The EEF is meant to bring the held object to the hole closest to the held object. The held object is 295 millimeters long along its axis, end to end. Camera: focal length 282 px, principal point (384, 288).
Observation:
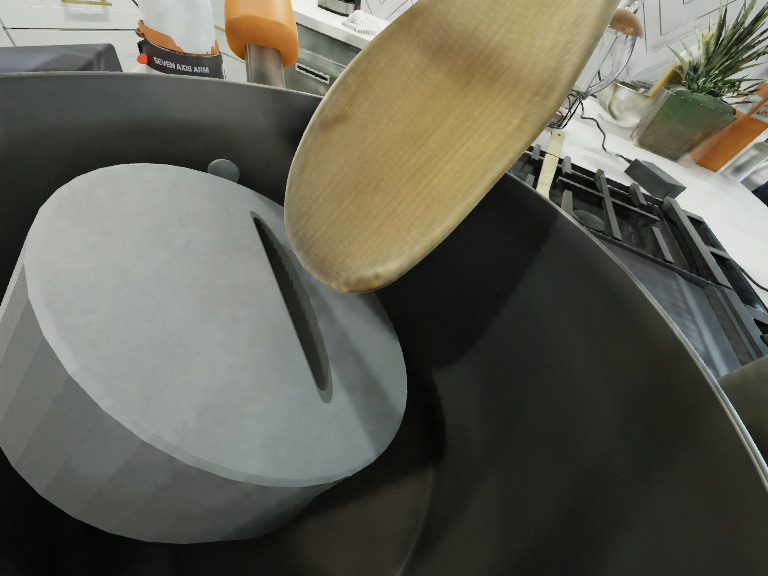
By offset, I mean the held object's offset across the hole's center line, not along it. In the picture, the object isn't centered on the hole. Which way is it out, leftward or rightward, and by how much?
Leftward, 4 mm
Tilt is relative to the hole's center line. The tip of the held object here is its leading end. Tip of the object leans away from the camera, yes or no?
No
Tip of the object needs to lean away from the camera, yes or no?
Yes
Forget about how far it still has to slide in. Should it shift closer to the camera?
Yes
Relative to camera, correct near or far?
Near
